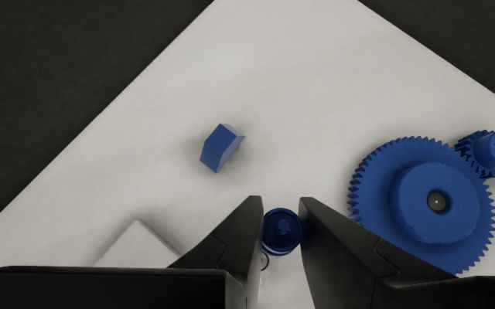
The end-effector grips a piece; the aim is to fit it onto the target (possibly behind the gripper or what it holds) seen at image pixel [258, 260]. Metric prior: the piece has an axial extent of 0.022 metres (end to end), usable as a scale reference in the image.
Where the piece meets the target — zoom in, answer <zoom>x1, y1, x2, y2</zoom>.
<zoom>190, 190, 300, 300</zoom>
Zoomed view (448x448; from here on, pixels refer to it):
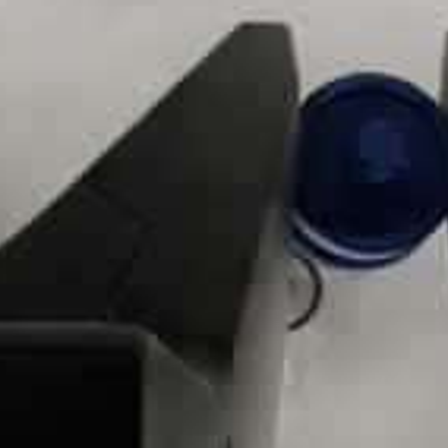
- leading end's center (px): (352, 184)
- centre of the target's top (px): (278, 288)
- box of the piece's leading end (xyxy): [266, 99, 438, 273]
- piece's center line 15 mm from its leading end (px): (373, 160)
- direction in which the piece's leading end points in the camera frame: [-0.02, 0.34, 0.94]

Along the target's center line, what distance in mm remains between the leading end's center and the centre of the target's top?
Can't tell exactly from nearly end-on: about 16 to 31 mm. A look from the side would settle it.
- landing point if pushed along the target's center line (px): (329, 187)

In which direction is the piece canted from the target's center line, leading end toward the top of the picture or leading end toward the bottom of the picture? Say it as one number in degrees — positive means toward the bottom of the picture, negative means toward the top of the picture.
5.8

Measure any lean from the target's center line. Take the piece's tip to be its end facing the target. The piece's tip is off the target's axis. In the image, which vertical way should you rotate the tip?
Up

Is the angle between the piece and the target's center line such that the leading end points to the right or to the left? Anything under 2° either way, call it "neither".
neither

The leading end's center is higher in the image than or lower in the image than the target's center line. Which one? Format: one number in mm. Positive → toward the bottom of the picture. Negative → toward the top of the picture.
-9
